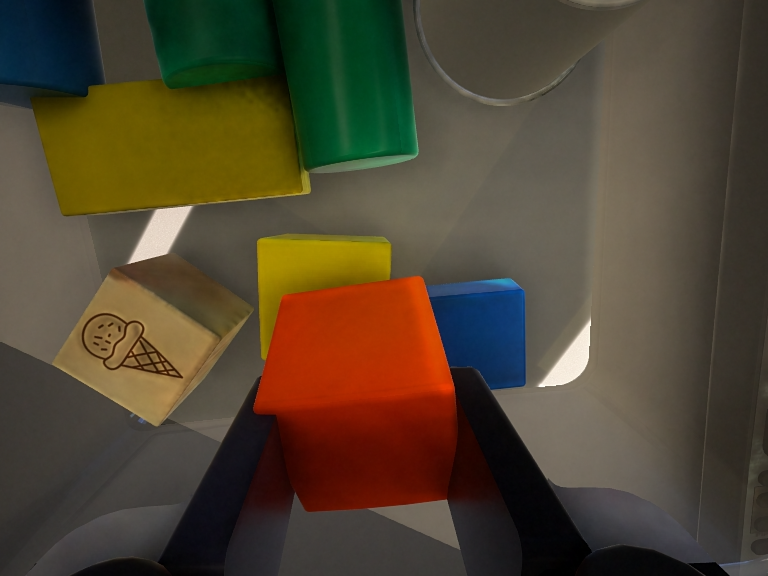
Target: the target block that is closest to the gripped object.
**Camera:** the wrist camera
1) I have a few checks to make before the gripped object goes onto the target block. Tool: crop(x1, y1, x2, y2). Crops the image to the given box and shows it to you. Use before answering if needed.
crop(210, 140, 590, 520)
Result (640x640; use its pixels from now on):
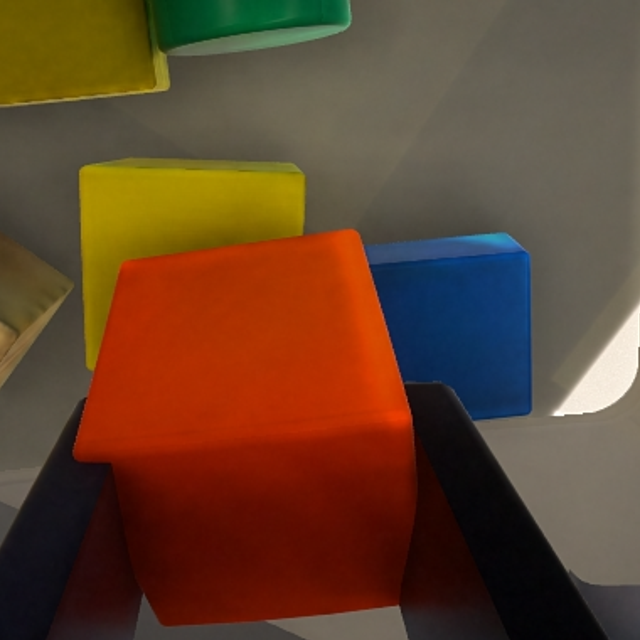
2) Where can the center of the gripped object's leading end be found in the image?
[260, 336]
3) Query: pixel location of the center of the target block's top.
[191, 277]
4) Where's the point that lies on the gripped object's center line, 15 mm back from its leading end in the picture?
[258, 426]
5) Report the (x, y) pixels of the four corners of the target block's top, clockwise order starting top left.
[76, 165], [306, 174], [296, 380], [82, 374]
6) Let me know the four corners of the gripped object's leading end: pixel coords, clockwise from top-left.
[118, 257], [359, 223], [378, 402], [180, 427]
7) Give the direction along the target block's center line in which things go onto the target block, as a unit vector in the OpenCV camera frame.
[-0.04, -0.21, 0.98]
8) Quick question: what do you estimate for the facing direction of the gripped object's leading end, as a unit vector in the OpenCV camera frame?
[-0.03, -0.55, 0.83]
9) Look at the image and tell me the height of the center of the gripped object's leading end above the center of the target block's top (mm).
7.3 mm
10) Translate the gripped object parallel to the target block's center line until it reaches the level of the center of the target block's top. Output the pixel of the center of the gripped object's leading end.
[260, 318]
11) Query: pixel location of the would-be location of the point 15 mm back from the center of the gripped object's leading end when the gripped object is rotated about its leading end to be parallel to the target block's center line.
[258, 384]
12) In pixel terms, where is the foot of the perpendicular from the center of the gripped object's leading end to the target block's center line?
[184, 291]
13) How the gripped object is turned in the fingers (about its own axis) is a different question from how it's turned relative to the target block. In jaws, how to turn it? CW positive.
+10°
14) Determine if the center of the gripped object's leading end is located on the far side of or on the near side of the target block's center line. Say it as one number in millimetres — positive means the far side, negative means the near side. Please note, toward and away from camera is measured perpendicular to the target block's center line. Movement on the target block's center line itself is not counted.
3.8
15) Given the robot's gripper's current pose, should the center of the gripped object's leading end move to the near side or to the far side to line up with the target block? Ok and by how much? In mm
near side, 3.8 mm
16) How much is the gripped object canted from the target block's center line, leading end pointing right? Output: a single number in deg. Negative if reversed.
-4
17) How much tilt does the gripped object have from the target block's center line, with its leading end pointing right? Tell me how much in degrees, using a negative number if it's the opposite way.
-4
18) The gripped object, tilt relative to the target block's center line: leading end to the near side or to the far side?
near side
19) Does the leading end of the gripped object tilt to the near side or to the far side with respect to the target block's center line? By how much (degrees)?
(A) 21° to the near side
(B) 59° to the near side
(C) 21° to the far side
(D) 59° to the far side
A
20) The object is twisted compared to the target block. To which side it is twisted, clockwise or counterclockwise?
Counterclockwise
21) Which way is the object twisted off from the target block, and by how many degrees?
Counterclockwise, 12°
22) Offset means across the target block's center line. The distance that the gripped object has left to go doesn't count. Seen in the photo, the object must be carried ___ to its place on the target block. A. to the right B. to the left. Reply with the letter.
B
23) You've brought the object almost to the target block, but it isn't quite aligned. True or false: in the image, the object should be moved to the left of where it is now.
True
